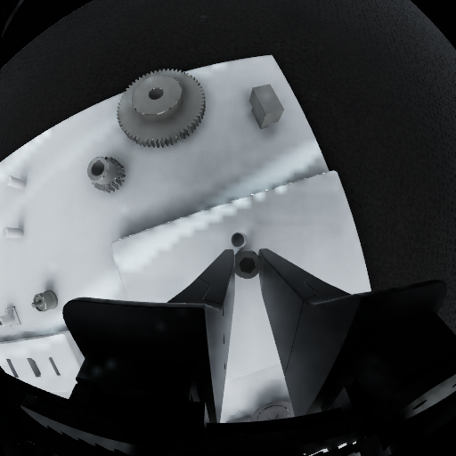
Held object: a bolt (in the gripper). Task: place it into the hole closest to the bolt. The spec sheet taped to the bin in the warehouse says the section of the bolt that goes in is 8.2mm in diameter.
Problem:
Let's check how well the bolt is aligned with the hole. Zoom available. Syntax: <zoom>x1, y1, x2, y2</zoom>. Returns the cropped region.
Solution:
<zoom>190, 210, 290, 310</zoom>
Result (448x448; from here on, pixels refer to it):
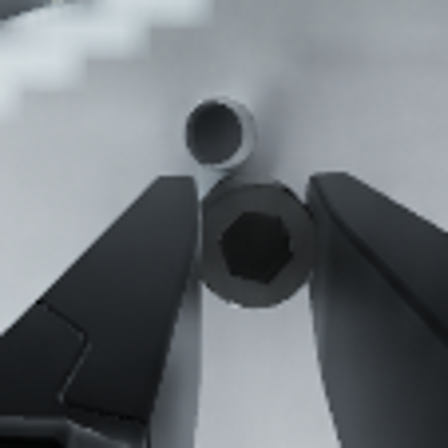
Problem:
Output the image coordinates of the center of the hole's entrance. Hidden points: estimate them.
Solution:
(220, 132)
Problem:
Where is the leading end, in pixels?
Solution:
(237, 206)
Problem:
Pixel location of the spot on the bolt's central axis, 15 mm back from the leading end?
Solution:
(246, 225)
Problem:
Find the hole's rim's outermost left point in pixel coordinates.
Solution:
(185, 132)
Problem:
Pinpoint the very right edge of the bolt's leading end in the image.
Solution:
(270, 206)
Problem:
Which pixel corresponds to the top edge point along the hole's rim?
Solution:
(220, 96)
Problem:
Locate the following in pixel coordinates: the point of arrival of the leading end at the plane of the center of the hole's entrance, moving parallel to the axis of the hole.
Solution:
(236, 206)
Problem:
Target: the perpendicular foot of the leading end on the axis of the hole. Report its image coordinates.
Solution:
(221, 132)
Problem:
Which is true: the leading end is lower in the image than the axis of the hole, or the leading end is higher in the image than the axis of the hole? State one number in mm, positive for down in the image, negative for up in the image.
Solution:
+9.3
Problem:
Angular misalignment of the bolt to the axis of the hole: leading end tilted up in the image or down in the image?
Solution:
up
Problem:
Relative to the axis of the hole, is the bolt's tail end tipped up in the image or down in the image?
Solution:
down
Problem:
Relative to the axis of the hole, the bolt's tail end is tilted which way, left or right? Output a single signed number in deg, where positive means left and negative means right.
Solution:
+2.5
